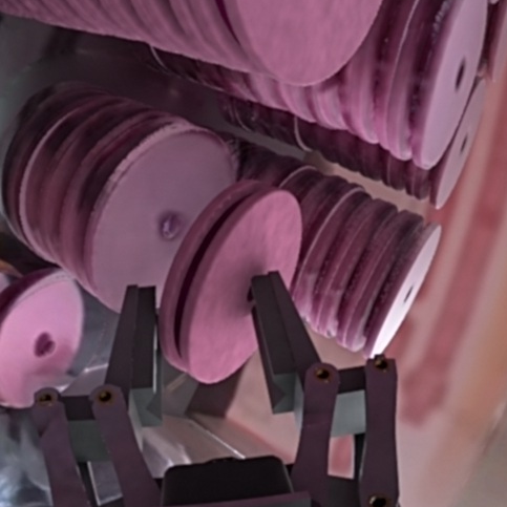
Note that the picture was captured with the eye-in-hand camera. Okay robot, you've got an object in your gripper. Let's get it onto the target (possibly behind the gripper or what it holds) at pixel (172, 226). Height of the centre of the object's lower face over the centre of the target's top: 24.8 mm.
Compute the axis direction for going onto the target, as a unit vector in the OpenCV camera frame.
[-0.76, -0.41, 0.50]

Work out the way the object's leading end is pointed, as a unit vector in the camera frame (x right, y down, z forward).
[-0.82, -0.33, 0.47]

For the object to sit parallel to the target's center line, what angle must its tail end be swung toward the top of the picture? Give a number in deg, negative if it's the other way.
-6

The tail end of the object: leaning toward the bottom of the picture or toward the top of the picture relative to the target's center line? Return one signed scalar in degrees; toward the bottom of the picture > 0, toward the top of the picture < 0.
-6

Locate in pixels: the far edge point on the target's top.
[214, 253]

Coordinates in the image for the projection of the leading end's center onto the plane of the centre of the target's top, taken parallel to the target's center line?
[181, 251]

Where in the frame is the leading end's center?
[223, 276]

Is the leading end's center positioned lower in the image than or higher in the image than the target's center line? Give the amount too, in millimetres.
8 mm lower

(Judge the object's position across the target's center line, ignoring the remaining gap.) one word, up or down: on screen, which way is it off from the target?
down

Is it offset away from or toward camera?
Away

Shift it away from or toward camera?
Toward

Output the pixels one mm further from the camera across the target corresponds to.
1.3
